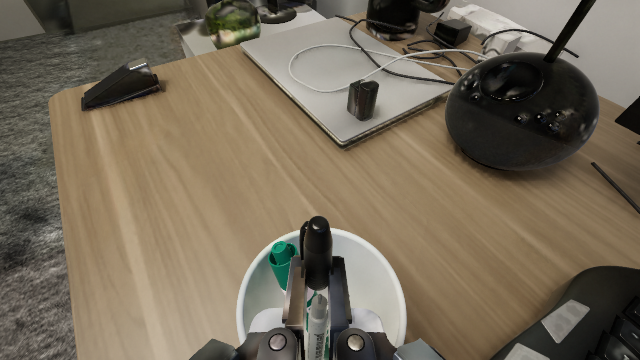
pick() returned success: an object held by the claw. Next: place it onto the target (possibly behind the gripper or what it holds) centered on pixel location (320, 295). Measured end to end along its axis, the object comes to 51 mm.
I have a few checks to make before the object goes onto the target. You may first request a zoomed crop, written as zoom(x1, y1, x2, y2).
zoom(280, 230, 380, 330)
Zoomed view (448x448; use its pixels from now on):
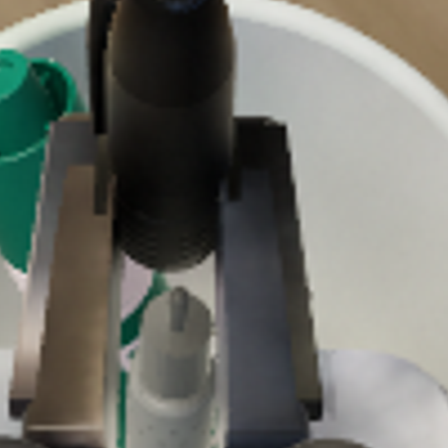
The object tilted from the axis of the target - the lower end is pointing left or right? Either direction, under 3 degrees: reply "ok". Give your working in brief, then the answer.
Lower end at (168,214)
30 mm back along its center line: (170,87)
If it were straight, that would be at (174,89)
The difference has a component of 4.8 px left
At about 11.41 px/mm, that's 4.8 / 11.41 = 0.4 mm
Its back end leans asin(0.4 / 30) = 1° that way, so its lower end points right
=> ok
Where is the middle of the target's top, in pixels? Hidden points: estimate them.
(179,294)
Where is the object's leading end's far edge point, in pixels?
(172,158)
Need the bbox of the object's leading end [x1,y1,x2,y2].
[110, 158, 226, 272]
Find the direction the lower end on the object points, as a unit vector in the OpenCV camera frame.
[-0.01, 0.63, 0.77]
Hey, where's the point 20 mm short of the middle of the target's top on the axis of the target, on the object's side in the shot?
(184,236)
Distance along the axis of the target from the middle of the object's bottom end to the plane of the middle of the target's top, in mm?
25.9 mm
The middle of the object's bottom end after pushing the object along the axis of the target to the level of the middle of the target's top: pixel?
(164,291)
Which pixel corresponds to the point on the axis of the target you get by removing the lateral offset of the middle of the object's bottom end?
(185,216)
